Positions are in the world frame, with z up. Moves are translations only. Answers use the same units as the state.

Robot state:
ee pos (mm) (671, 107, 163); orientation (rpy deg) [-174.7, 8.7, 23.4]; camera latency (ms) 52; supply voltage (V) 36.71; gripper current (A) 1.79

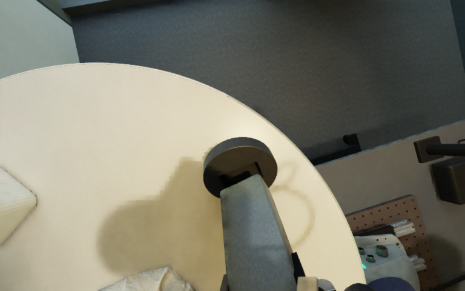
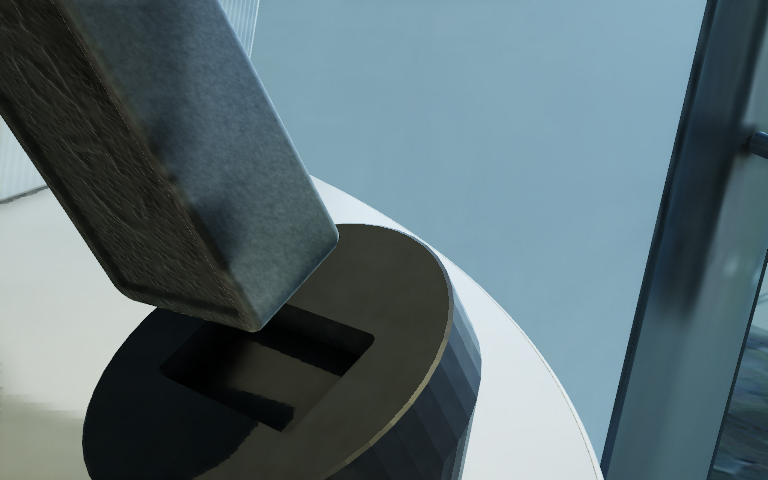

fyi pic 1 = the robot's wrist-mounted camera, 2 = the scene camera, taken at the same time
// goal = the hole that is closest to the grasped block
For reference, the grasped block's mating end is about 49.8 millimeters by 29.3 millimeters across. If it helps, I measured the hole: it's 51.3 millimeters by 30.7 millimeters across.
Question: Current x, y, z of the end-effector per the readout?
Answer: (671, 107, 163)
